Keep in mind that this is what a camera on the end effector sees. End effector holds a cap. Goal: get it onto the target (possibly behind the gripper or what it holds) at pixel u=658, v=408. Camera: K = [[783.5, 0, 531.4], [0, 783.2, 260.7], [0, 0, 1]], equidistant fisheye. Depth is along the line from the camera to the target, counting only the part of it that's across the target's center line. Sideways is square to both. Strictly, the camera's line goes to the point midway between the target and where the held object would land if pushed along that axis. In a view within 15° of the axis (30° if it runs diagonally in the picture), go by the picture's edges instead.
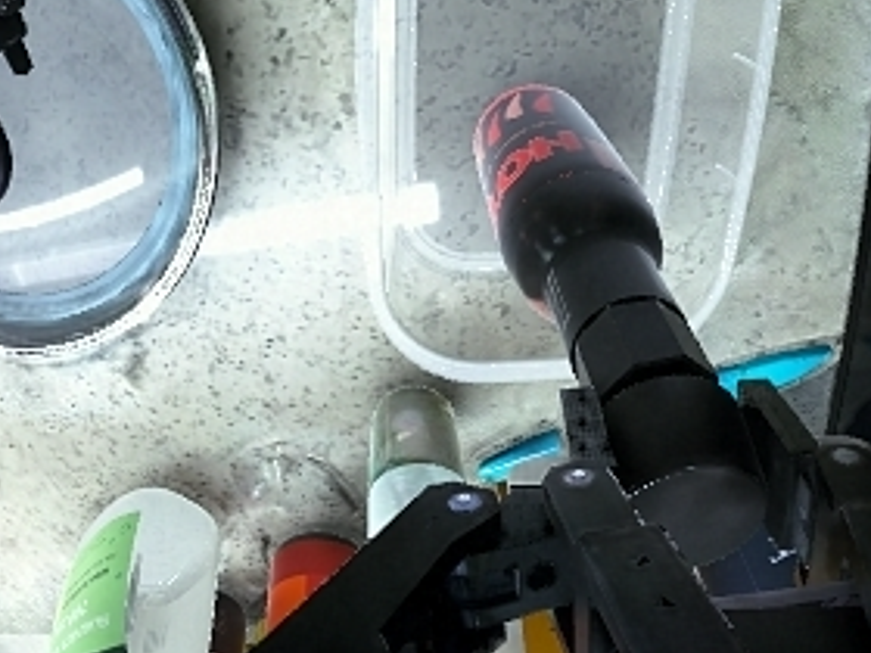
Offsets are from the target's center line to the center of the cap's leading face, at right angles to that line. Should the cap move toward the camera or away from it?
toward

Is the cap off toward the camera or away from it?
away

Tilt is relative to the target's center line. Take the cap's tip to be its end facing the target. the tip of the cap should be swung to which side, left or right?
left
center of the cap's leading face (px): (664, 434)
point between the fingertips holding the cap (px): (663, 423)
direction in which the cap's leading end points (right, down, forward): [-0.04, -0.52, 0.86]
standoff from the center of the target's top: 3.3 mm
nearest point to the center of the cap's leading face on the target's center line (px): (663, 418)
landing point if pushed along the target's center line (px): (660, 424)
